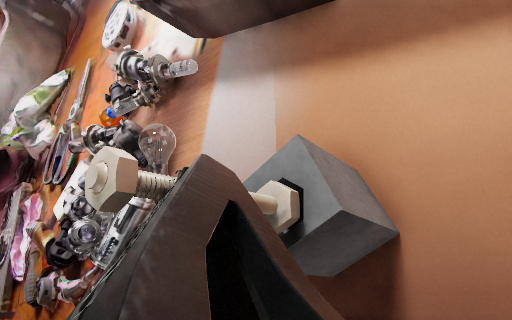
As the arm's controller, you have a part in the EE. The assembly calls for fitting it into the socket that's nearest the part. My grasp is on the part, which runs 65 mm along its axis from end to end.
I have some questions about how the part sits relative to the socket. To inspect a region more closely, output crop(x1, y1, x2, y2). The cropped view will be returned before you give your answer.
crop(120, 70, 370, 320)
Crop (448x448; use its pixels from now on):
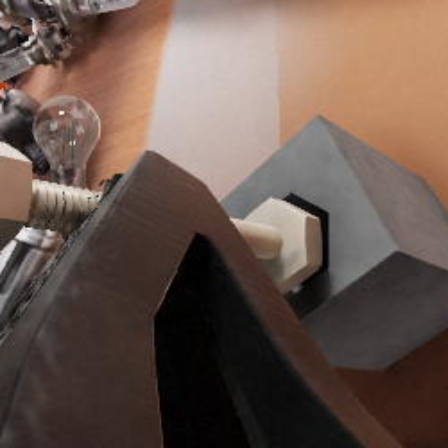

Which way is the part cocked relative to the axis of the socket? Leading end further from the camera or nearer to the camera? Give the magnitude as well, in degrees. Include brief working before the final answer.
If it were straight, the part would be seen about 39° from end-on
It's seen about 34° from end-on
Its rear end leans 39 - 34 = 5° nearer to the camera, so its leading end points further from the camera
=> further, 5°

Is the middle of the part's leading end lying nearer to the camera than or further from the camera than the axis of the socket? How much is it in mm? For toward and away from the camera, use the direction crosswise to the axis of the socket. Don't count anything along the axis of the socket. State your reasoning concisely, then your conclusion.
Leading end at (288, 246), socket at (290, 243)
Gap along the axis ≈ 3.7 mm
Pushed straight in, it lands at (300, 249)
Its miss has a component of 11.4 px nearer to the camera
Scale that way ≈ 4.05 px/mm
Offset = 11.4 / 4.05 = 2.8 mm
=> nearer, 2.8 mm

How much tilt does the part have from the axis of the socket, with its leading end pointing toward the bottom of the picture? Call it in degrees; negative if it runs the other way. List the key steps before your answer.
Leading end at (288, 246)
50 mm back along its center line: (70, 209)
If it were straight, that would be at (60, 172)
The difference has a component of 31.5 px toward the bottom of the picture
At about 7.87 px/mm, that's 31.5 / 7.87 = 4.0 mm
Its rear end leans asin(4.0 / 50) = 5° that way, so its leading end points toward the top of the picture
=> -5

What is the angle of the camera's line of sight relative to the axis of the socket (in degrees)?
39°

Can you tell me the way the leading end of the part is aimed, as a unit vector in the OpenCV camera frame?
[0.61, 0.20, 0.77]

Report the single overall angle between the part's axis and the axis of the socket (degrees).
7°
